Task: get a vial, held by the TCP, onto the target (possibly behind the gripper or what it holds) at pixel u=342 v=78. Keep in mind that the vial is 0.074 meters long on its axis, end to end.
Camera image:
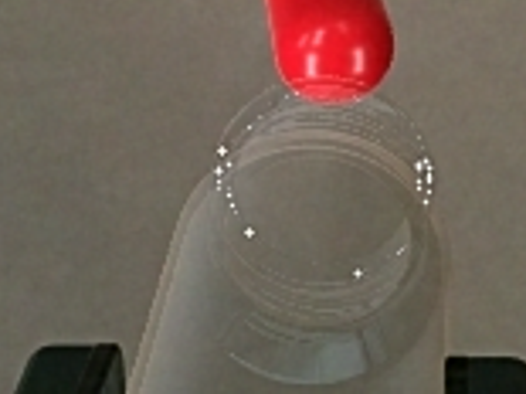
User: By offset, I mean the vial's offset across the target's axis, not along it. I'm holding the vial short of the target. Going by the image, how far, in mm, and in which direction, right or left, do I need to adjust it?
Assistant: 4 mm, right

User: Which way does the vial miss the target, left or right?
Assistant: left

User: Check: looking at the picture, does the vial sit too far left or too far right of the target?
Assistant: Too far left

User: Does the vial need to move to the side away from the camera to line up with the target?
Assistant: No

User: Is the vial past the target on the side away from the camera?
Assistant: Yes

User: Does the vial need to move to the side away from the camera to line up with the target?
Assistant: No

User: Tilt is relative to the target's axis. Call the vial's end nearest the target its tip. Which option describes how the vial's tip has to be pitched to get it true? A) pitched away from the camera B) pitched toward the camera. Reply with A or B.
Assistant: B

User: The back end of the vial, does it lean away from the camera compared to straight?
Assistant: No

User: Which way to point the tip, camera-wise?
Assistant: Toward the camera.

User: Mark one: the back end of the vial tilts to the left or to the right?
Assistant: left

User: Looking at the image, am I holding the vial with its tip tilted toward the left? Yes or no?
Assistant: No

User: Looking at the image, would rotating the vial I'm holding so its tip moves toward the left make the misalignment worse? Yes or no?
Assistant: No
